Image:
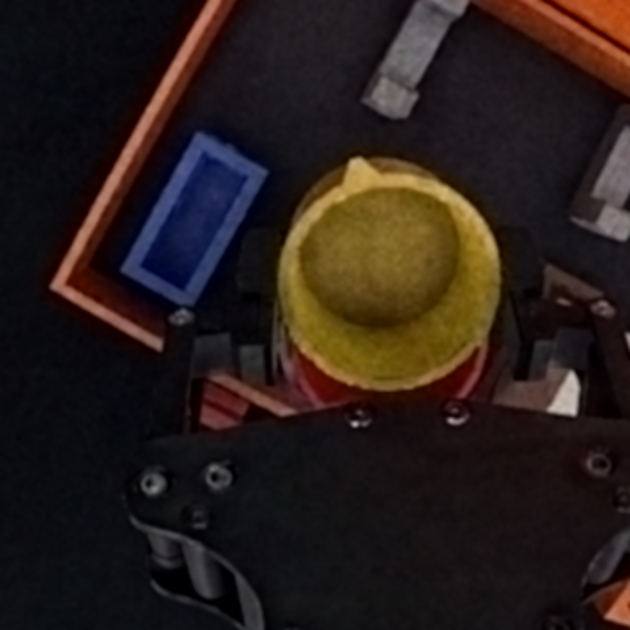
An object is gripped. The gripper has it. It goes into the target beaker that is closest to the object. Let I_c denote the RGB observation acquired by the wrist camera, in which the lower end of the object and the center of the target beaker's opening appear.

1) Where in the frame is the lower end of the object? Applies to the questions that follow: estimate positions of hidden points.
(379, 248)
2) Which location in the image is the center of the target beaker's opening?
(391, 342)
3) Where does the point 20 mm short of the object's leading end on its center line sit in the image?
(383, 263)
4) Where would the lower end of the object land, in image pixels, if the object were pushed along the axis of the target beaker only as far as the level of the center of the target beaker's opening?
(374, 244)
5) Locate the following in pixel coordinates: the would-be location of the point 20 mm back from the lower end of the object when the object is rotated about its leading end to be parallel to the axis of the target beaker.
(390, 261)
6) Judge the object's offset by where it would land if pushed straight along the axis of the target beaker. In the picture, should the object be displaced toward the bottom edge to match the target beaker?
Yes
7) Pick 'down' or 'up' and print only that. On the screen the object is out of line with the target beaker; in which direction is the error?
up
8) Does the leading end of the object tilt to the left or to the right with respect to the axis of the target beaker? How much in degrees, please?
4 degrees right
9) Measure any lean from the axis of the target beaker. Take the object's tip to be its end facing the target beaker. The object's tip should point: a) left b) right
a
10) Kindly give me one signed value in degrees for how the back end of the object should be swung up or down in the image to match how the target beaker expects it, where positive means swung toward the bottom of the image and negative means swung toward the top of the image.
-2°
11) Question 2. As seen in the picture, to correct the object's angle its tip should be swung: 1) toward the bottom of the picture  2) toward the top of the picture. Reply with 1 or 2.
1
